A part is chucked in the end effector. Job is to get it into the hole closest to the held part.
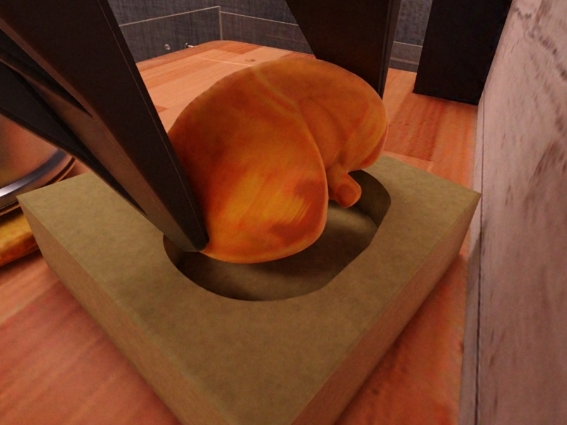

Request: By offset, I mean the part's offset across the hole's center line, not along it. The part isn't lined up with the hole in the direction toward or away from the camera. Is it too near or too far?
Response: Too far
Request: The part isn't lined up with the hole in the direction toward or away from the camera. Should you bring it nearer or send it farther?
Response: Nearer
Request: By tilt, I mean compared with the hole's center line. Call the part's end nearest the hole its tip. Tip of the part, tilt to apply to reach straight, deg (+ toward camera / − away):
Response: 13°
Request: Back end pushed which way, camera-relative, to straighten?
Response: Away from the camera.
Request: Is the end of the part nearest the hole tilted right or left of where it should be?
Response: right
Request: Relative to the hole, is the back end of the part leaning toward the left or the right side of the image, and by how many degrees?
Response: Toward the left side, 6 degrees
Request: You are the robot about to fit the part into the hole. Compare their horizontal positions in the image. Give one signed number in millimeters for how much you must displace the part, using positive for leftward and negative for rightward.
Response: -2 mm
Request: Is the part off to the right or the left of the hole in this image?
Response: The left
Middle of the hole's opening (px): (287, 207)
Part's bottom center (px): (281, 166)
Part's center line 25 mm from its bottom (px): (271, 84)
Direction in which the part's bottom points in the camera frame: [0.02, 0.69, 0.72]
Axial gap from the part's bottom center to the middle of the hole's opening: 9 mm
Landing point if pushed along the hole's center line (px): (280, 194)
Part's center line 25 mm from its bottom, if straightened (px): (283, 74)
